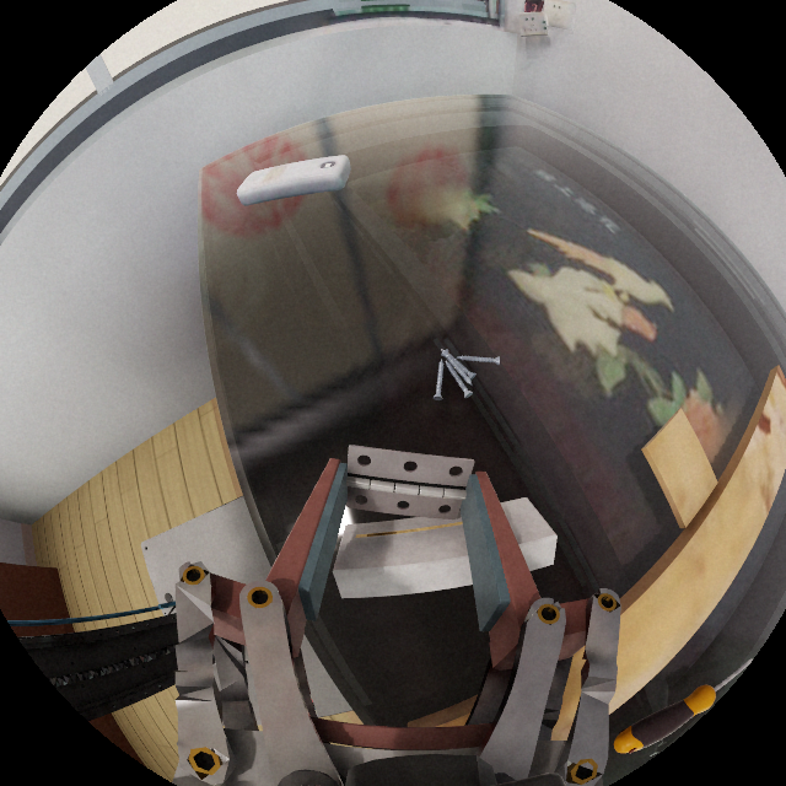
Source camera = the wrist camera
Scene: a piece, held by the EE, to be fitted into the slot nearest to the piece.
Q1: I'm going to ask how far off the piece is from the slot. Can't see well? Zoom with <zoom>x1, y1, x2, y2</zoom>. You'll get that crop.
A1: <zoom>240, 380, 520, 660</zoom>
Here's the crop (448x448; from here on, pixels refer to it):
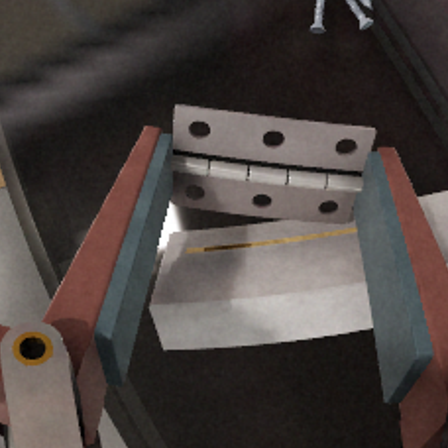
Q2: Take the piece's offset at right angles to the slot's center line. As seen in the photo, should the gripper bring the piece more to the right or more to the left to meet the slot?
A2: It should bring it more to the right.
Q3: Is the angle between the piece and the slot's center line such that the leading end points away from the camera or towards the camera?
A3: away
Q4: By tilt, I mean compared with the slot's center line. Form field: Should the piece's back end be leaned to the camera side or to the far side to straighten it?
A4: The back end should be leaned 15.1° to the far side.
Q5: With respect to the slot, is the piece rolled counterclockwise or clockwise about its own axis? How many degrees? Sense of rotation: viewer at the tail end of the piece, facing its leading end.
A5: 3.1° clockwise
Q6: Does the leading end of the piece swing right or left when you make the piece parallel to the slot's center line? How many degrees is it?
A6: 14.2° right
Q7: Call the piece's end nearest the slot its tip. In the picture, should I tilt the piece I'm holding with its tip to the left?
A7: No
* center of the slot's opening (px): [291, 239]
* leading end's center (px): [259, 215]
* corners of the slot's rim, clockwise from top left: [204, 247], [378, 223], [380, 227], [203, 251]
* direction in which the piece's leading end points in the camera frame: [-0.11, 0.91, 0.39]
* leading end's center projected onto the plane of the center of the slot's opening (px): [263, 241]
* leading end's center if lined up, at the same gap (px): [288, 213]
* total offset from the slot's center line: 7.9 mm
